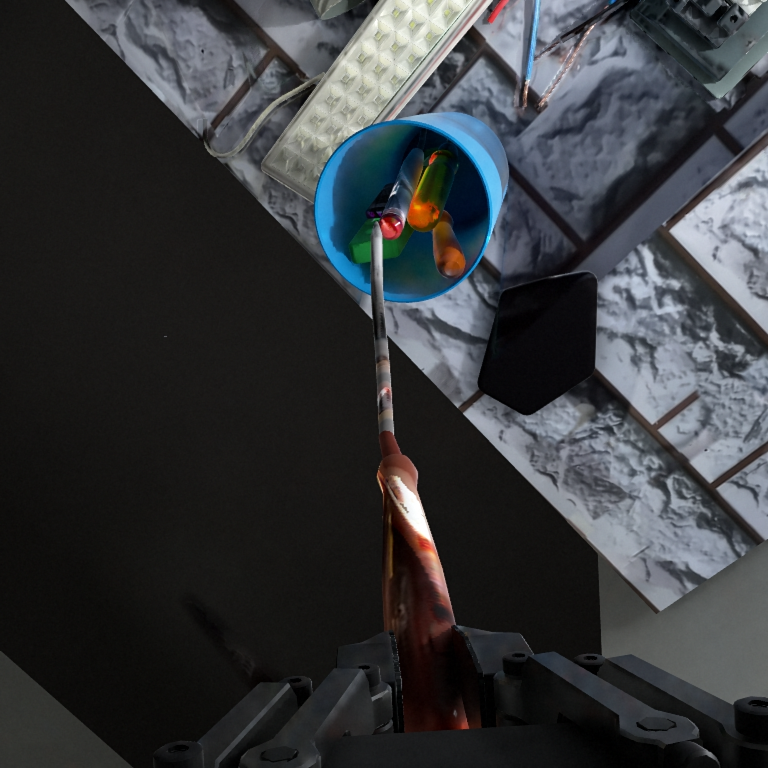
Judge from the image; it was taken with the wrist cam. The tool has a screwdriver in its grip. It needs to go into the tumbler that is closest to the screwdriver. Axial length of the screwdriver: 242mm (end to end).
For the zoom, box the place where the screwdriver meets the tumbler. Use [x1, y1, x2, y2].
[190, 20, 610, 440]
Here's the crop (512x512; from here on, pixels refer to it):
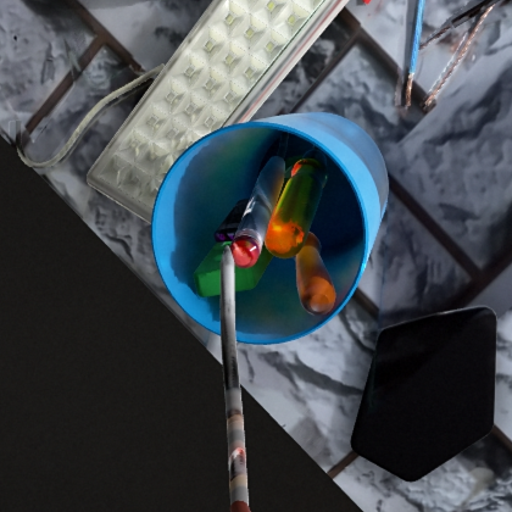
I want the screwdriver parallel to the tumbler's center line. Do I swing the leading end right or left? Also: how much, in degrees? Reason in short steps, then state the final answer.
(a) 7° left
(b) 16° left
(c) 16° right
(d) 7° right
Leading end at (226, 247)
50 mm back along its center line: (237, 325)
If it were straight, that would be at (193, 273)
The difference has a component of 40.4 px right
At about 2.99 px/mm, that's 40.4 / 2.99 = 13.5 mm
Its rear end leans asin(13.5 / 50) = 16° that way, so its leading end points left
So: c
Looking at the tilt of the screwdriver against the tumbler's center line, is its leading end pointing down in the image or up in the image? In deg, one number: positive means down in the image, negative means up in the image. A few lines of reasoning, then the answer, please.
Leading end at (226, 247)
50 mm back along its center line: (237, 325)
If it were straight, that would be at (193, 273)
The difference has a component of 53.0 px down in the image
At about 3.03 px/mm, that's 53.0 / 3.03 = 17.5 mm
Its rear end leans asin(17.5 / 50) = 20° that way, so its leading end points up in the image
So: -20
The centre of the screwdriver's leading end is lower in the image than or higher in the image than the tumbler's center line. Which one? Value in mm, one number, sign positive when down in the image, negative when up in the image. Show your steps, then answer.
Leading end at (226, 247), tumbler at (257, 237)
Gap along the axis ≈ 14.0 mm
Pushed straight in, it lands at (234, 241)
Its miss has a component of 4.7 px down in the image
Scale that way ≈ 2.67 px/mm
Offset = 4.7 / 2.67 = 1.8 mm
So: 1.8
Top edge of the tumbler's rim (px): (257, 126)
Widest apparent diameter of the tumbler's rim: 215 px
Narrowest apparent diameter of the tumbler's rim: 204 px
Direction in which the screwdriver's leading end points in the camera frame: [-0.08, -0.65, 0.75]
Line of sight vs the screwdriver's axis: 30°
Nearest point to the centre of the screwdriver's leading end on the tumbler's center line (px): (249, 243)
